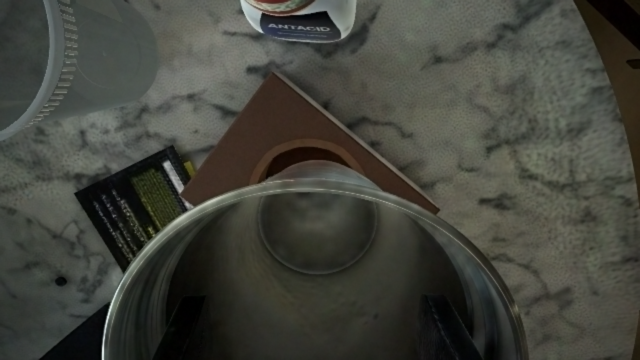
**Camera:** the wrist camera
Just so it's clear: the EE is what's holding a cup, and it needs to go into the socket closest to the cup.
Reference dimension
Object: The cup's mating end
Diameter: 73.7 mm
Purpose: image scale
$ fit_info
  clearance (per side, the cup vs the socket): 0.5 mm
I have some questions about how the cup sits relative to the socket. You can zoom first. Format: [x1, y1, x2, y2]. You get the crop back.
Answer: [160, 40, 480, 360]
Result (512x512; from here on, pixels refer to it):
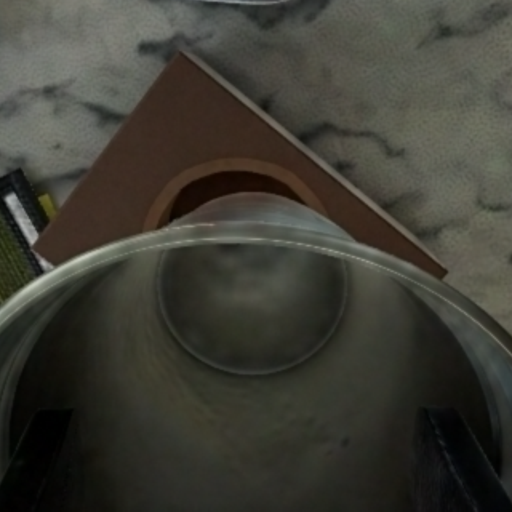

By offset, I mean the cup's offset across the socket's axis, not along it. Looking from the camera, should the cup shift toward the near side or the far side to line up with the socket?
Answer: Far side

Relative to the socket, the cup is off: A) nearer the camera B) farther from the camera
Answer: A

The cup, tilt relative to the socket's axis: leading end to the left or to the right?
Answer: left

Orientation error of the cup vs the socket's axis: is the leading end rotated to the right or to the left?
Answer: left
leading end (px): (254, 283)
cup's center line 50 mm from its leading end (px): (253, 344)
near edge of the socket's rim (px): (251, 169)
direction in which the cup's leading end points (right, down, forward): [0.00, -0.22, 0.97]
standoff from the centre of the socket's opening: 56.6 mm
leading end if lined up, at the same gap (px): (228, 300)
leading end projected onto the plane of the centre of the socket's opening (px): (258, 240)
